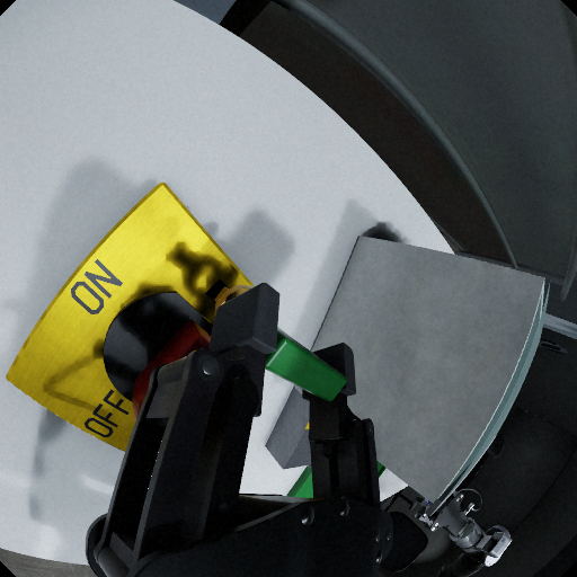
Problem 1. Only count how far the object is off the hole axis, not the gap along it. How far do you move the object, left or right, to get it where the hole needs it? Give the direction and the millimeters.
2 mm right
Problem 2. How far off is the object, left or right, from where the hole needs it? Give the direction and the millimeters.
2 mm left
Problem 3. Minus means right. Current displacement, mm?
2 mm
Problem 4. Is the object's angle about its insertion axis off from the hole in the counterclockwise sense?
Yes.
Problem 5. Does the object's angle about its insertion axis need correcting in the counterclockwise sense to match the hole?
No.
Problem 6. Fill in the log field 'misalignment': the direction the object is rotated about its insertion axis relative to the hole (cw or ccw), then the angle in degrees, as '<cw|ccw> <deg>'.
ccw 7.8
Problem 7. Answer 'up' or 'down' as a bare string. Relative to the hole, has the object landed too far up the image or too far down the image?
up
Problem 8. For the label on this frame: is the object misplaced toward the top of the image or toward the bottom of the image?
Top
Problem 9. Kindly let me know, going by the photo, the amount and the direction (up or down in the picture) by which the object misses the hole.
Up, 3 mm
